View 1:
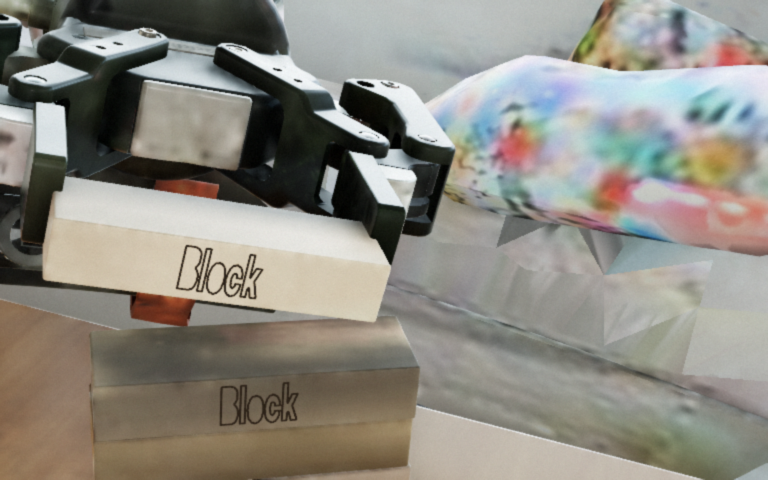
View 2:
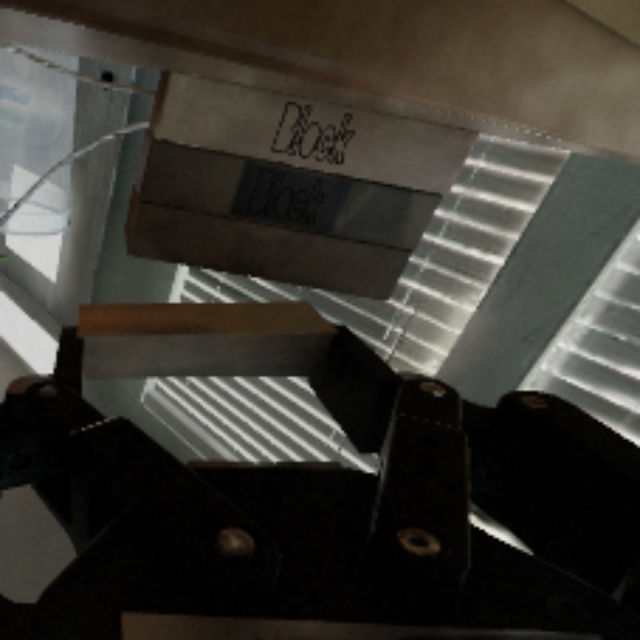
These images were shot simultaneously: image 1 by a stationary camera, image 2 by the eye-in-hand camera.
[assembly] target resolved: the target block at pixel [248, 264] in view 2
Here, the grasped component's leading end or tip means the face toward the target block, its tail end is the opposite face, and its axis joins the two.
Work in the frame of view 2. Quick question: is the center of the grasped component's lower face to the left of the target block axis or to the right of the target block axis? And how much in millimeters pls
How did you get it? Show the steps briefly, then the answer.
Leading end at [199, 316], target block at [248, 264]
Gap along the axis ≈ 17.6 mm
Pushed straight on, it lands at [216, 262]
Its miss has a component of 31.1 px to the left
Scale that way ≈ 3.5 px/mm
Offset = 31.1 / 3.5 = 8.9 mm
So: left, 8.9 mm

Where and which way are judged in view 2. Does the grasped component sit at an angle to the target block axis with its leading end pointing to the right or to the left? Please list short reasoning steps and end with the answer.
Leading end at [199, 316]
10 mm back along its center line: [196, 346]
If it were straight, that would be at [190, 345]
The difference has a component of 6.3 px to the right
At about 3.22 px/mm, that's 6.3 / 3.22 = 2.0 mm
Its tail end leans asin(2.0 / 10) = 12° that way, so its leading end points to the left
So: left

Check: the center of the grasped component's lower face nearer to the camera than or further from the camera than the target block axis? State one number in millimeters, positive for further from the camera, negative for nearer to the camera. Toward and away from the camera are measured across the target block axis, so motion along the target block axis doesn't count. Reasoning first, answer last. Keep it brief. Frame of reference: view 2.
View 2: leading end at [199, 316], target block at [248, 264]
View 1: leading end at [209, 278], target block at [254, 348]
Let g be the gap along the axis, d the offset away from view 2's camera, and s the offset to the right in view 2
s ≈ -8.9 mm
In view 2 it looks 18.7 mm out along the axis: 0.96 g - 0.26 d - 0.01 s = 18.7
In view 1 it looks -10.8 mm across the axis (right is positive): 0.46 d + 0.89 s = -10.8
Solving: g = 17.7 mm, d = -6.3 mm
So: -6.3
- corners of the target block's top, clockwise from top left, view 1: [88, 329], [396, 313], [422, 367], [91, 388]
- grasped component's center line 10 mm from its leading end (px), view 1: [218, 239]
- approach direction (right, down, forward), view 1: [-0.08, 0.89, 0.45]
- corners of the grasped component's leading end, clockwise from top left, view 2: [78, 303], [308, 300], [339, 331], [76, 335]
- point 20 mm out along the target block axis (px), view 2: [227, 324]
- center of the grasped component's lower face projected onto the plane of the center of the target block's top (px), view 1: [208, 344]

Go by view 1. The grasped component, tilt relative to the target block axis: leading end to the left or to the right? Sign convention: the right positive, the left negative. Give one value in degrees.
-11

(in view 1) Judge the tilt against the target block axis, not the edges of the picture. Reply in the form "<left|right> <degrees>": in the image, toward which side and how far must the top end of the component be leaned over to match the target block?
left 11
